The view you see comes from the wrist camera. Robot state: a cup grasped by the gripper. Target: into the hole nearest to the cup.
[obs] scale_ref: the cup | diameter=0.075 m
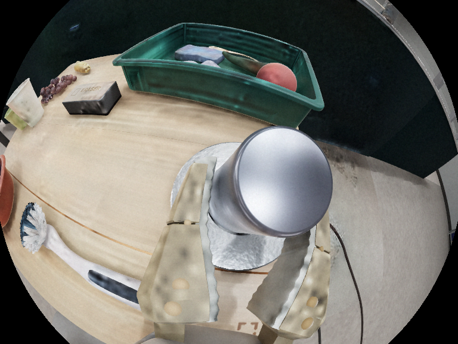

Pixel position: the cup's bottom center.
[242, 196]
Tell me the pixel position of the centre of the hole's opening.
[241, 199]
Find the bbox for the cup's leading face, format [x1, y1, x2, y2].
[205, 160, 276, 232]
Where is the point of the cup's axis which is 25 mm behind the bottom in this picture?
[248, 194]
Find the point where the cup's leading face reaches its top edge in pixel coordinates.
[243, 160]
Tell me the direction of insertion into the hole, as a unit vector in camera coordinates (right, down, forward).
[-0.15, 0.43, 0.89]
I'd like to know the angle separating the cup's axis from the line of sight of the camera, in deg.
12
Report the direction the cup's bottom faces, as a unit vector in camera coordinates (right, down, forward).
[-0.11, 0.22, 0.97]
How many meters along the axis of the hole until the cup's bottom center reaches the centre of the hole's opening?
Unclear from this far: probably 0.0000 to 0.0120 m. A closer look would help.
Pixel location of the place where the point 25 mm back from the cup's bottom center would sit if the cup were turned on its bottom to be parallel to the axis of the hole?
[249, 187]
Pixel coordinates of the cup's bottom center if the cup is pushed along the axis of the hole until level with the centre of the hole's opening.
[241, 198]
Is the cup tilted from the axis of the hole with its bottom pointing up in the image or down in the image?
Up
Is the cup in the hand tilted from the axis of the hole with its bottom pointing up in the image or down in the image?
Up
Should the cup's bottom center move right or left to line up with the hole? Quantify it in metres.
0.0006 m right
